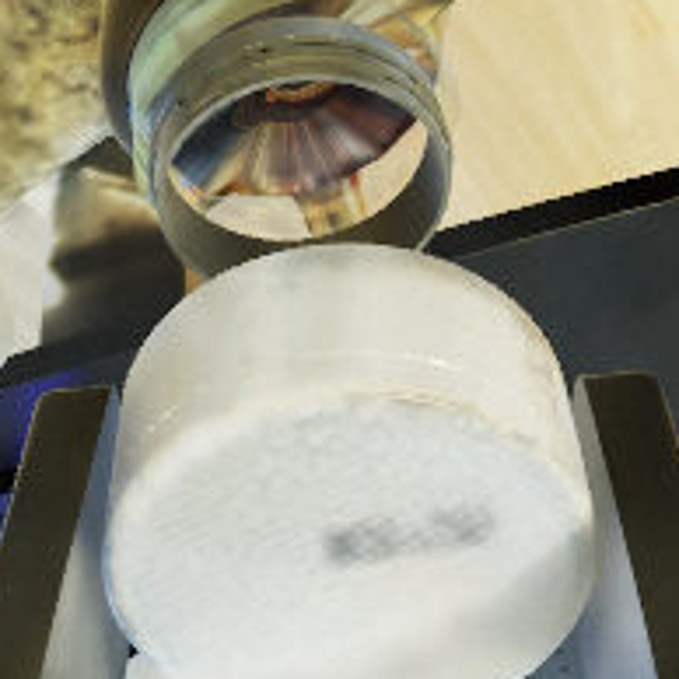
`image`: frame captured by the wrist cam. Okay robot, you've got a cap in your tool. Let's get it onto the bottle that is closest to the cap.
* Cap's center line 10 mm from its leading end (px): (348, 512)
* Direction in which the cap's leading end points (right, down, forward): [-0.01, -0.61, 0.79]
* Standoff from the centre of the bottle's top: 33.5 mm

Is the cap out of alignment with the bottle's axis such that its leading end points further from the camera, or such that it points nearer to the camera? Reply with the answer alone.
Further

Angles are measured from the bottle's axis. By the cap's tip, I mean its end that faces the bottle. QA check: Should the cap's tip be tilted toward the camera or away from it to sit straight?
The tip should be tilted 13° toward the camera.
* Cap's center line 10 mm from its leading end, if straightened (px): (359, 528)
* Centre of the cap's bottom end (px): (344, 437)

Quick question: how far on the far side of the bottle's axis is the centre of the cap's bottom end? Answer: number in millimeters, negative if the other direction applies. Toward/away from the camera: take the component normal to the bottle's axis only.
0.2

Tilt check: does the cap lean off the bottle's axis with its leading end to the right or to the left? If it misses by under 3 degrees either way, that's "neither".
Right
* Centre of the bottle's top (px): (305, 197)
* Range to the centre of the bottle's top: 12.8 cm
